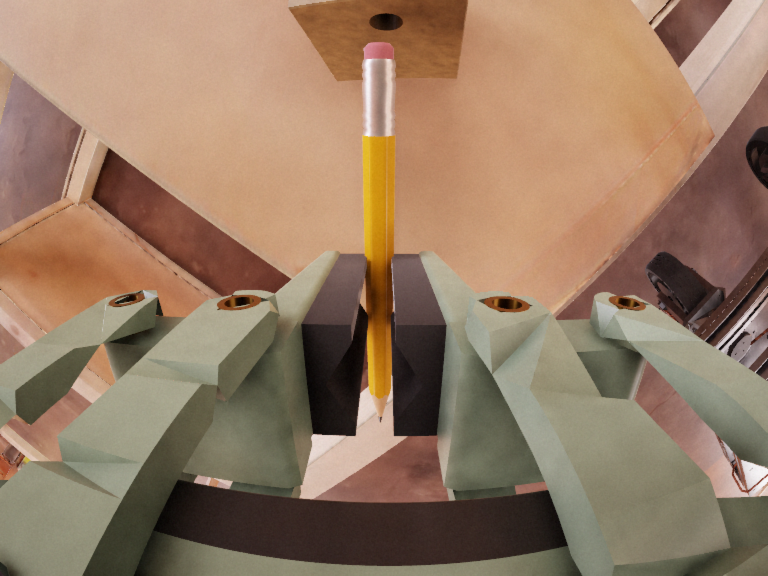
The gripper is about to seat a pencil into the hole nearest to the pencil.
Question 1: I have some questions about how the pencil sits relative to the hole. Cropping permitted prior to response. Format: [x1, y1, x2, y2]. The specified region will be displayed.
[300, 0, 530, 230]
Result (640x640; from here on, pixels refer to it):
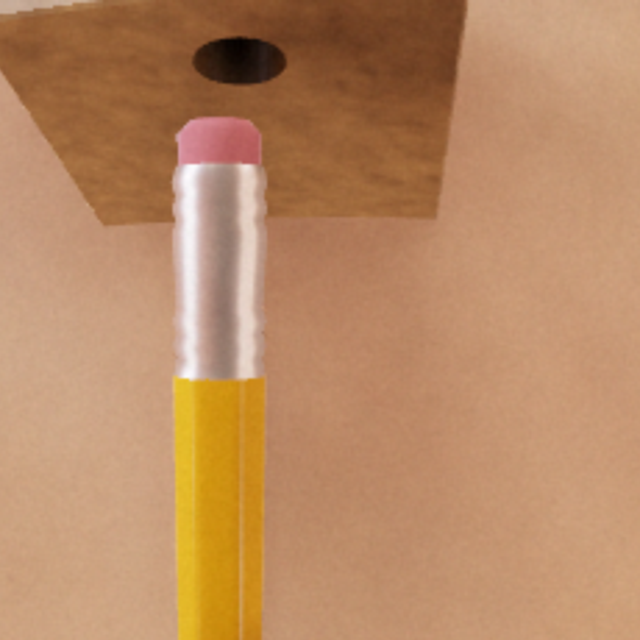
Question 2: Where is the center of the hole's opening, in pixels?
(239, 62)
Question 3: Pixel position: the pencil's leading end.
(219, 121)
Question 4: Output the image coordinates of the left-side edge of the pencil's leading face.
(177, 121)
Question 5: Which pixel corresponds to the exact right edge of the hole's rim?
(287, 63)
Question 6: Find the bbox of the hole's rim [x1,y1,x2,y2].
[192, 37, 286, 85]
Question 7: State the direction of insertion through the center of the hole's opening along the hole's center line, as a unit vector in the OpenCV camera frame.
[0.02, -0.99, -0.14]
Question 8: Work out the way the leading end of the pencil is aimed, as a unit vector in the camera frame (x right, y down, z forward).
[0.00, -0.86, -0.52]
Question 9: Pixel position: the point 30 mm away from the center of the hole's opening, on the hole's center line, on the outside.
(233, 363)
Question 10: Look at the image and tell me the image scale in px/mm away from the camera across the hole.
5.7
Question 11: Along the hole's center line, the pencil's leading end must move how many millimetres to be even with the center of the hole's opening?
9.8 mm
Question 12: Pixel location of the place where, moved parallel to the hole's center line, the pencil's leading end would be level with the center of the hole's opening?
(222, 29)
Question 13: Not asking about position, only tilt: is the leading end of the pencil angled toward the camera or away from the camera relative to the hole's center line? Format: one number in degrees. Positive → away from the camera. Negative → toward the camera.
-23
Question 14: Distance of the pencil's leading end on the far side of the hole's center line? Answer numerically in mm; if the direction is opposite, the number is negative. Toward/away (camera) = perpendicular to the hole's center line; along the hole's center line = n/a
-5.4
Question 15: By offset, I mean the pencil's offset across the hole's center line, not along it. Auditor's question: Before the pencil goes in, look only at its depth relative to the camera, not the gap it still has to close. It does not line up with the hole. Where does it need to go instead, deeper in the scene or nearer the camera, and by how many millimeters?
Deeper in the scene, 5.4 mm
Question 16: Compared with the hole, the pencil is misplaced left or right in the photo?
Left
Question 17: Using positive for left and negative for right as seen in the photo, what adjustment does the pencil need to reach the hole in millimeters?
-1.6 mm
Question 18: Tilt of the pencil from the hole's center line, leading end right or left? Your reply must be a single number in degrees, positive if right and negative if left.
-1
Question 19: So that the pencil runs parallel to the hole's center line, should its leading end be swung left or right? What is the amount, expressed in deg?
Right, 1°
